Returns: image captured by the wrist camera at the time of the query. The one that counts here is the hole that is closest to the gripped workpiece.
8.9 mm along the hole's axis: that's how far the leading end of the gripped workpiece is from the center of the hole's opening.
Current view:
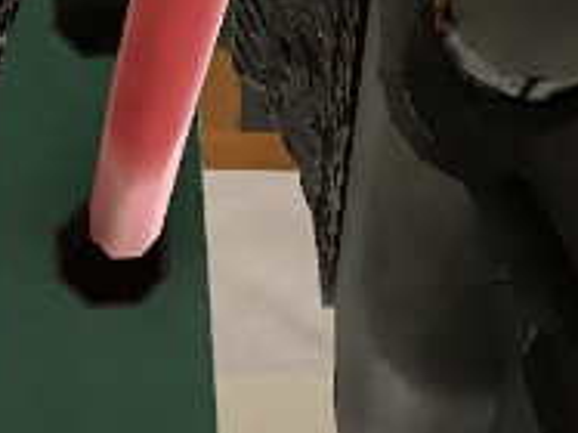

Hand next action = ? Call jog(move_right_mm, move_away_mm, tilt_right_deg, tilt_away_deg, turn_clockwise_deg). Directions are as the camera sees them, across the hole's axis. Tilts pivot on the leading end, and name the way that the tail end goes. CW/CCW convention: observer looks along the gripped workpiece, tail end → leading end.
jog(-1.5, 0.0, 0, 6, 0)
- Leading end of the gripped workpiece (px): (124,222)
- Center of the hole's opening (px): (111,251)
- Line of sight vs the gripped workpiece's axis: 18°
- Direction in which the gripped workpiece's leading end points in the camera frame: [-0.05, 0.51, 0.86]
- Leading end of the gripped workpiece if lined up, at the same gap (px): (112,222)
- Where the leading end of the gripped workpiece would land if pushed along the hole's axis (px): (123,251)
